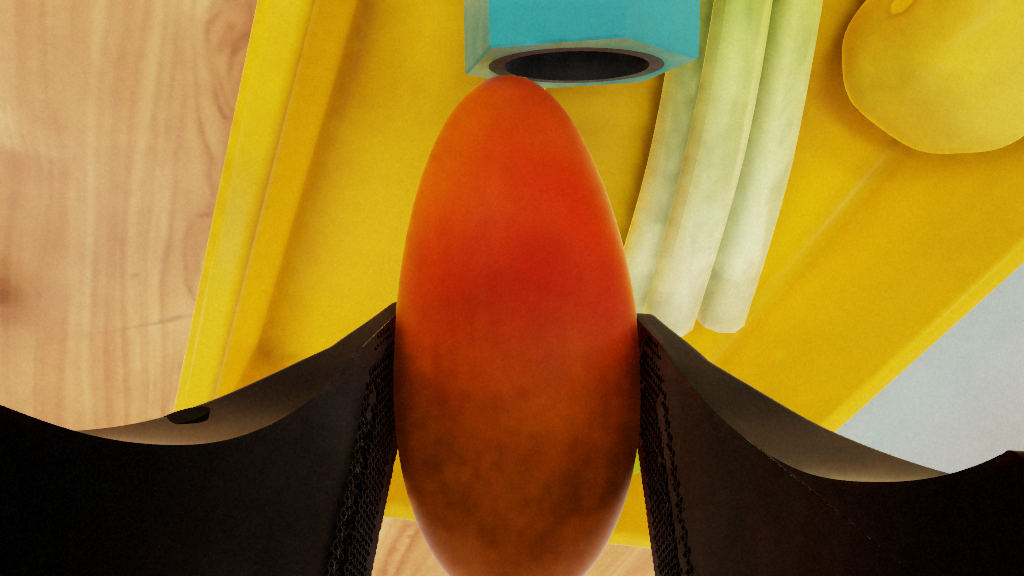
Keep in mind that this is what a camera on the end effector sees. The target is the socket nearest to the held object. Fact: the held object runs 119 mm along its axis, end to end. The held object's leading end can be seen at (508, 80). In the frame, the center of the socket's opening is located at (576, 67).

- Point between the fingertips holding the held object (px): (520, 303)
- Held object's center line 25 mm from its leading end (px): (510, 177)
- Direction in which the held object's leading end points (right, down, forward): [-0.02, -0.98, 0.18]
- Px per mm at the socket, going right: 4.0
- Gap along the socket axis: 3.9 mm
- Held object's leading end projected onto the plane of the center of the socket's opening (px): (508, 63)

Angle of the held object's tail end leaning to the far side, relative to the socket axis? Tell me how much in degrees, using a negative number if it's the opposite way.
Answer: -18

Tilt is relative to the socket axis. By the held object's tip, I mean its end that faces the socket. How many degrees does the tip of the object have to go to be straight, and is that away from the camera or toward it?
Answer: 18°, toward the camera

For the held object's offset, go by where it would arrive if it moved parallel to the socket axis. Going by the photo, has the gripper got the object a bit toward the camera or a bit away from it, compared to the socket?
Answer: A bit toward the camera, 6.0 mm.

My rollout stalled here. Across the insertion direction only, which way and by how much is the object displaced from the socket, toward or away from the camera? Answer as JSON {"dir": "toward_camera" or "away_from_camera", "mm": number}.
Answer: {"dir": "toward_camera", "mm": 6.0}
